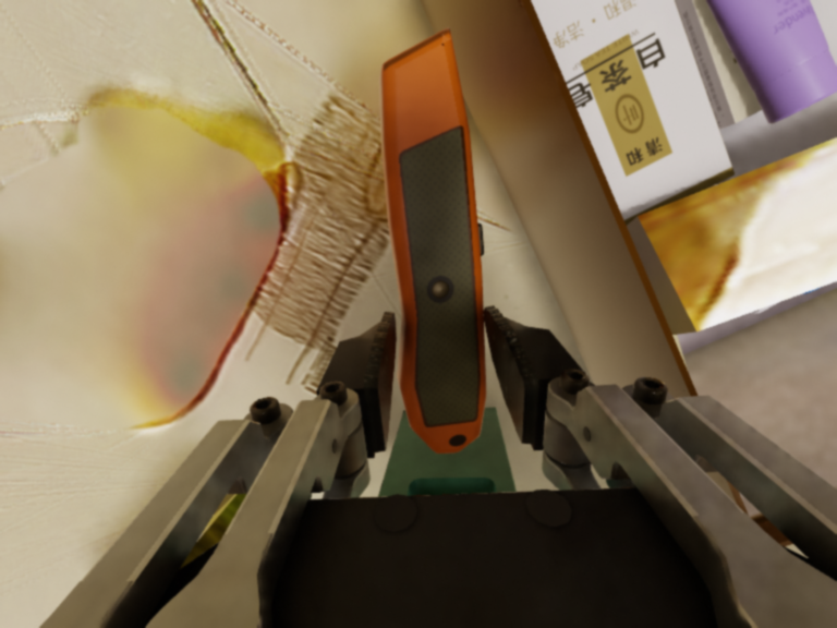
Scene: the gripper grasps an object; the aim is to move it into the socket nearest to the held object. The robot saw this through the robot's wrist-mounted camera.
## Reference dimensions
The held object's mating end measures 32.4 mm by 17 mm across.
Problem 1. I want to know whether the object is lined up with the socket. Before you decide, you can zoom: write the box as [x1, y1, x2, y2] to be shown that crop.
[270, 130, 720, 580]
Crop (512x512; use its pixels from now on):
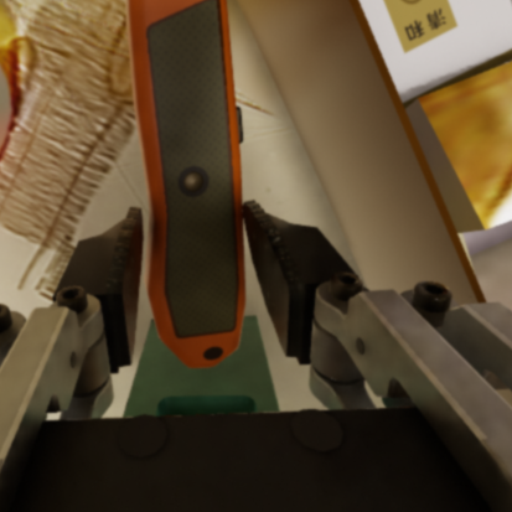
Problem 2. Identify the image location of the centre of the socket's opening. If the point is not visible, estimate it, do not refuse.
(206, 415)
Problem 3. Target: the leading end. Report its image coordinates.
(202, 358)
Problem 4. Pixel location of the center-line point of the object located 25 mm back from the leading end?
(197, 298)
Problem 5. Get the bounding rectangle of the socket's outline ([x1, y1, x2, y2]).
[154, 395, 258, 437]
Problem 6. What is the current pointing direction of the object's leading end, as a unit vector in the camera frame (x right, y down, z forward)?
[0.10, 0.95, 0.29]
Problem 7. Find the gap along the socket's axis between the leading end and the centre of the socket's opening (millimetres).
20 mm
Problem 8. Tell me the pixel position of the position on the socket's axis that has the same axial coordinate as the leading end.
(202, 367)
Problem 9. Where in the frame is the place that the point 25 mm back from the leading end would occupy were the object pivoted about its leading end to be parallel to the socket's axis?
(197, 295)
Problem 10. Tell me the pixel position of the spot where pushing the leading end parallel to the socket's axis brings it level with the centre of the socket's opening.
(206, 404)
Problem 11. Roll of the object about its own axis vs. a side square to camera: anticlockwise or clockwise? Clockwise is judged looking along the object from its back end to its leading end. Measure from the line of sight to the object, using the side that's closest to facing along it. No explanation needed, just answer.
anticlockwise
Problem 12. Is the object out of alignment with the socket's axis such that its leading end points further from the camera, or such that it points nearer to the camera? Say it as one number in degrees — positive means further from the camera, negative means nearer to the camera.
6
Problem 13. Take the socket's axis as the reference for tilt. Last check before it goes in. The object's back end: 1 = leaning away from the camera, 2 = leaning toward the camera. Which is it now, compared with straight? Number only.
2
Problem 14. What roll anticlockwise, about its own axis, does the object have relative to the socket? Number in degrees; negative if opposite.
15
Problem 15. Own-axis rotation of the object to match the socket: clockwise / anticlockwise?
clockwise
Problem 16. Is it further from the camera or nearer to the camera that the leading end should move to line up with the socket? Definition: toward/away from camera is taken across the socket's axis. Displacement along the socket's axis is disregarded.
nearer
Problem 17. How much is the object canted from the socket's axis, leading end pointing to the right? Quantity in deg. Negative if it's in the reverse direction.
0
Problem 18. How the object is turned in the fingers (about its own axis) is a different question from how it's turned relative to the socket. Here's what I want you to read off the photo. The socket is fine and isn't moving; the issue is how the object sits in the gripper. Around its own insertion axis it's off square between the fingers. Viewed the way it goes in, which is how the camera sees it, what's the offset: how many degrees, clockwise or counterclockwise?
10 degrees counterclockwise
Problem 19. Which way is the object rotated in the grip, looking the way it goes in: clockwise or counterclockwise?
counterclockwise
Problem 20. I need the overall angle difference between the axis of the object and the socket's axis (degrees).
6 degrees
